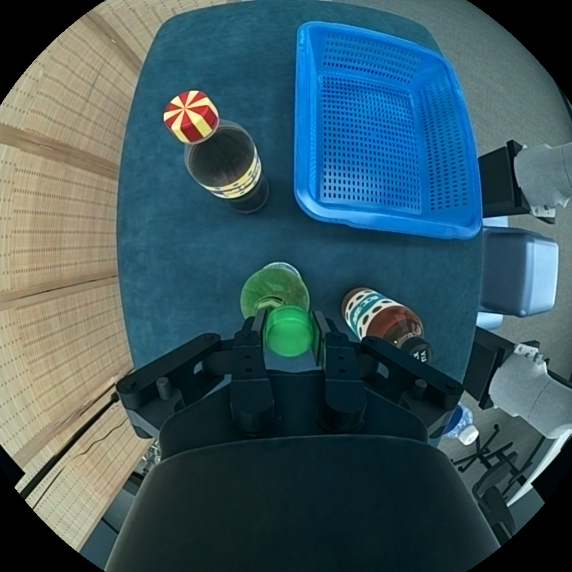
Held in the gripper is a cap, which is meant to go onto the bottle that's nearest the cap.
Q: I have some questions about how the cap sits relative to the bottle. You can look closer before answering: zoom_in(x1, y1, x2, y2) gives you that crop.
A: zoom_in(250, 240, 370, 360)
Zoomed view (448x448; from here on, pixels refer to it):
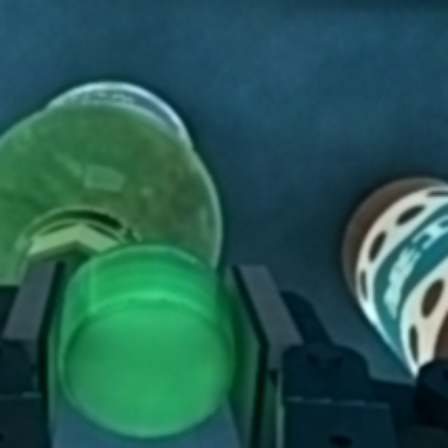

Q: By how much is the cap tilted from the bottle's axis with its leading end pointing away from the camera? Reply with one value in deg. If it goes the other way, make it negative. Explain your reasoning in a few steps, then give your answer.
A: If it were straight, the cap would be seen about 18° from end-on
It's seen about 32° from end-on
Its back end leans 32 - 18 = 14° away from the camera, so its leading end points towards the camera
Final answer: -14

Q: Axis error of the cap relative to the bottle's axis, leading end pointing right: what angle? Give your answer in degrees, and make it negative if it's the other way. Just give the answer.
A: -2
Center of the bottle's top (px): (71, 305)
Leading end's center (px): (146, 314)
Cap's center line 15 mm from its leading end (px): (147, 361)
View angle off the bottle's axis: 18 degrees
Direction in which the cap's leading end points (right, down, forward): [0.00, -0.38, 0.93]
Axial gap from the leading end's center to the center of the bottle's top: 4.9 mm
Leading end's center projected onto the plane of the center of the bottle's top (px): (146, 306)
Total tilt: 13 degrees
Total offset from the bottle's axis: 14.0 mm
